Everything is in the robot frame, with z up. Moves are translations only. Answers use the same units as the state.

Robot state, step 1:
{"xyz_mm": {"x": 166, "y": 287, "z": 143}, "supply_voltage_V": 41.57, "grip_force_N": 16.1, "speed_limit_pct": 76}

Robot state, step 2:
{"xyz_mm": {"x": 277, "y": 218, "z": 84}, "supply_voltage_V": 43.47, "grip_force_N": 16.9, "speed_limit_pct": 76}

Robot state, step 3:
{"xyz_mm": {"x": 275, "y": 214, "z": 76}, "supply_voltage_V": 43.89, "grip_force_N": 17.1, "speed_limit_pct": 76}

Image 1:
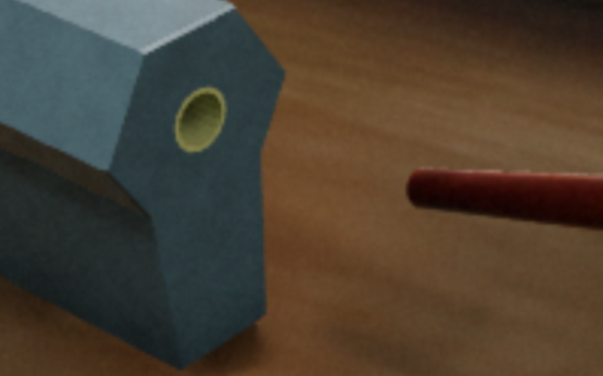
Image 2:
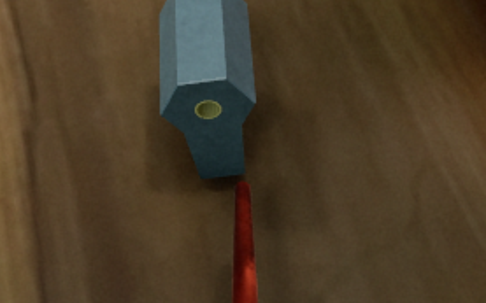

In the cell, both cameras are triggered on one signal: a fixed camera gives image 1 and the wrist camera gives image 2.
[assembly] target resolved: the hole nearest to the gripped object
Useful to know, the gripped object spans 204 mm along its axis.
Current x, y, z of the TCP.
{"x": 275, "y": 214, "z": 76}

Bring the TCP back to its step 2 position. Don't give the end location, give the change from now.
{"x": 2, "y": 4, "z": 8}
